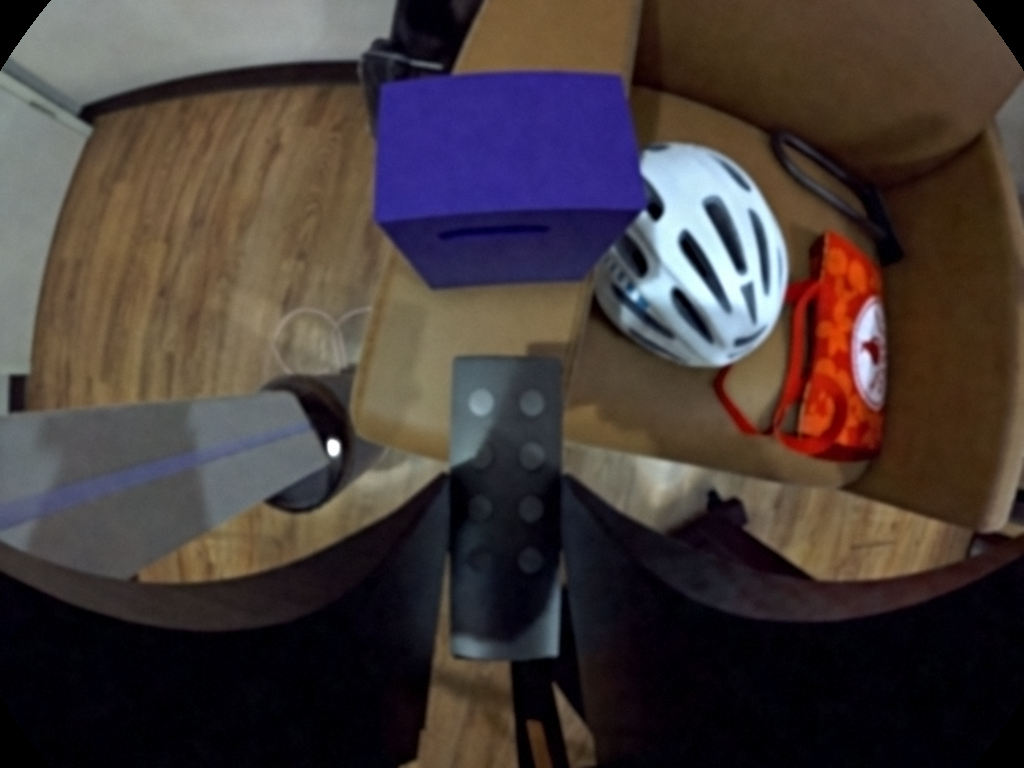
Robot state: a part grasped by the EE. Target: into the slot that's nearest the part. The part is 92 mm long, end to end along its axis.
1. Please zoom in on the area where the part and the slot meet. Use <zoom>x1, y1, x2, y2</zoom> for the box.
<zoom>280, 170, 870, 760</zoom>
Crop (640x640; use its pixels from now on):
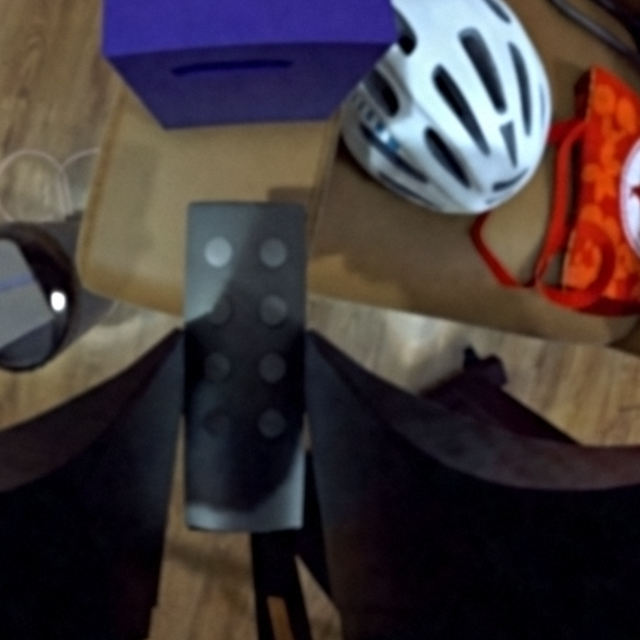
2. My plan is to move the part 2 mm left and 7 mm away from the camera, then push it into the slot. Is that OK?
No. That move goes the wrong way. Swing the part's tail end 4° right and 12° away from the camera, pivoting on its leading end. Move the part 2 mm left and 7 mm towards the camera. Then slide it straight in.
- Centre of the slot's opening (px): x=231, y=67
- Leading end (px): x=246, y=204
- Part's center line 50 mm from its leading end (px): x=244, y=388
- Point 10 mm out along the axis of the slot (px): x=234, y=102
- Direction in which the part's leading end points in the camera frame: [0.01, -0.98, 0.18]
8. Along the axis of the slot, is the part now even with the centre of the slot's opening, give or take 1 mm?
No
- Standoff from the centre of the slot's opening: 37 mm
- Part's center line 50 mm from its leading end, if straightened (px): x=257, y=379
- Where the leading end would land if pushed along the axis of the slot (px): x=238, y=75
